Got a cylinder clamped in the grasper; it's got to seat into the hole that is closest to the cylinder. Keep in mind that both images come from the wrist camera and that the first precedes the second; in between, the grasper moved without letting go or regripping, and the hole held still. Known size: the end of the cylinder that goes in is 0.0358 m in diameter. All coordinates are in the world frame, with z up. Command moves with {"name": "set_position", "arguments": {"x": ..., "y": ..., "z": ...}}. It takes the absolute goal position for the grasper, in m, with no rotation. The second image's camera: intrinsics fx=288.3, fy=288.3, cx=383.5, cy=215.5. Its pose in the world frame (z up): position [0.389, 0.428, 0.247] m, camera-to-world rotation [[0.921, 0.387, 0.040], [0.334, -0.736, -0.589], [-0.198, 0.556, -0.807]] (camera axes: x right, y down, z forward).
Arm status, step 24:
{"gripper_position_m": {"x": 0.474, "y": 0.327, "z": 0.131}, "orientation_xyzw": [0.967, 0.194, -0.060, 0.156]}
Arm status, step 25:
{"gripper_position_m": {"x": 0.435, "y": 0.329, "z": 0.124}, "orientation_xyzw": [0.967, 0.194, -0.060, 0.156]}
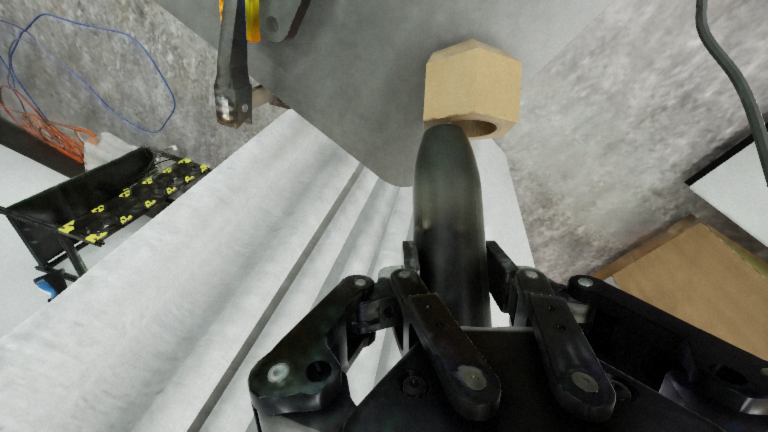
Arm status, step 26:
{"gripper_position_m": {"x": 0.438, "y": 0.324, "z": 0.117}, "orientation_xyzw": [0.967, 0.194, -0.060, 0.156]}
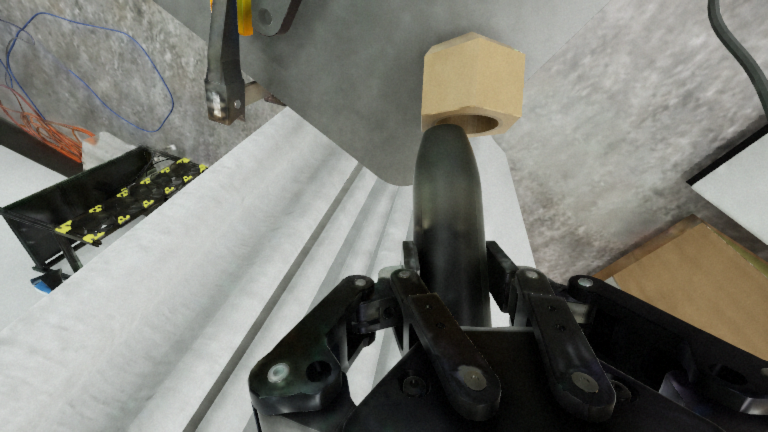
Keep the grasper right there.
{"name": "set_position", "arguments": {"x": 0.438, "y": 0.324, "z": 0.117}}
